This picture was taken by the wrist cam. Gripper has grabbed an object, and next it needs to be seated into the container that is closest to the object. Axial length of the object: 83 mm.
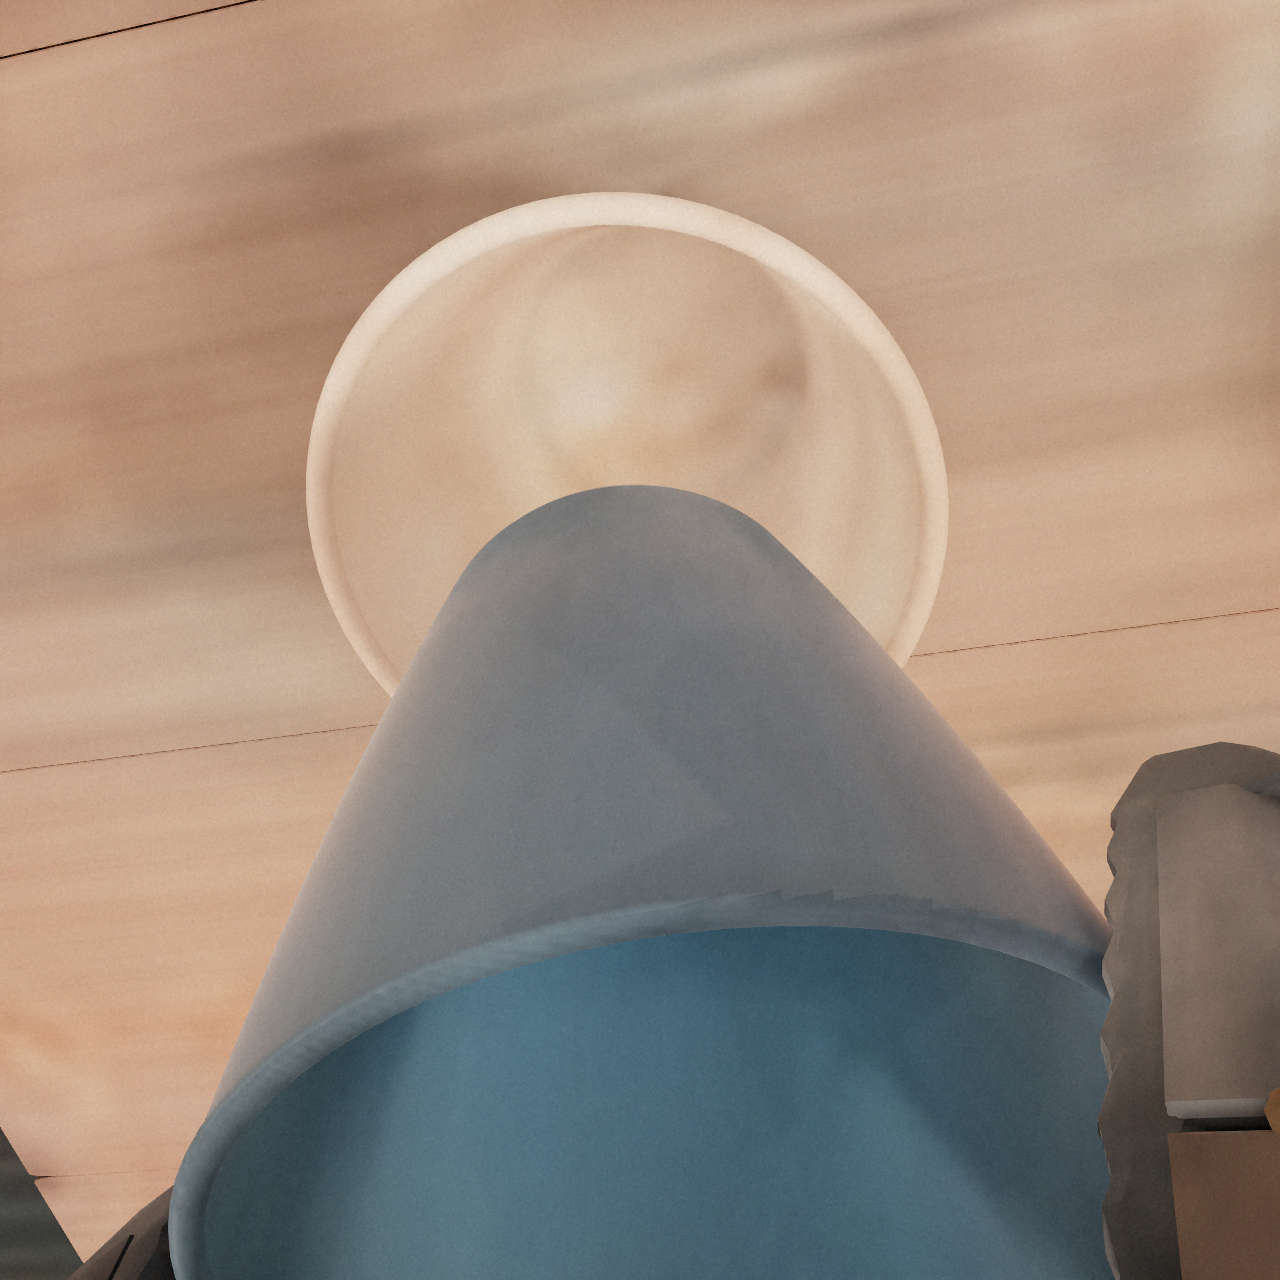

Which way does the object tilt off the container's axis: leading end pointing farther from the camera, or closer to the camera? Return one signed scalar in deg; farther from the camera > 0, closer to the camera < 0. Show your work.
Leading end at (627, 637)
50 mm back along its center line: (668, 931)
If it were straight, that would be at (581, 875)
The difference has a component of 45.0 px farther from the camera
At about 7.89 px/mm, that's 45.0 / 7.89 = 5.7 mm
Its back end leans asin(5.7 / 50) = 7° that way, so its leading end points closer to the camera
So: -7

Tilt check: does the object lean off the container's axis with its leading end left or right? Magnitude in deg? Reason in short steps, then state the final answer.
Leading end at (627, 637)
50 mm back along its center line: (668, 931)
If it were straight, that would be at (581, 875)
The difference has a component of 98.9 px right
At about 10.11 px/mm, that's 98.9 / 10.11 = 9.8 mm
Its back end leans asin(9.8 / 50) = 11° that way, so its leading end points left
So: 11° left

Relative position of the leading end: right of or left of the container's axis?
right

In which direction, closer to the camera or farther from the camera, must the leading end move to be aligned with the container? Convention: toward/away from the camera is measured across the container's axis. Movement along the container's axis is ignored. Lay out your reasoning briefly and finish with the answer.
Leading end at (627, 637), container at (620, 541)
Gap along the axis ≈ 10.4 mm
Pushed straight in, it lands at (634, 603)
Its miss has a component of 57.6 px farther from the camera
Scale that way ≈ 6.48 px/mm
Offset = 57.6 / 6.48 = 8.9 mm
So: closer

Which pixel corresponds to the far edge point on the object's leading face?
(594, 770)

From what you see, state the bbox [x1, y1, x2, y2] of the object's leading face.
[447, 480, 805, 770]

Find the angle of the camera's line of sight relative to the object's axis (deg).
37

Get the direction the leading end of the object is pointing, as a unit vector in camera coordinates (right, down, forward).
[-0.09, -0.59, 0.80]
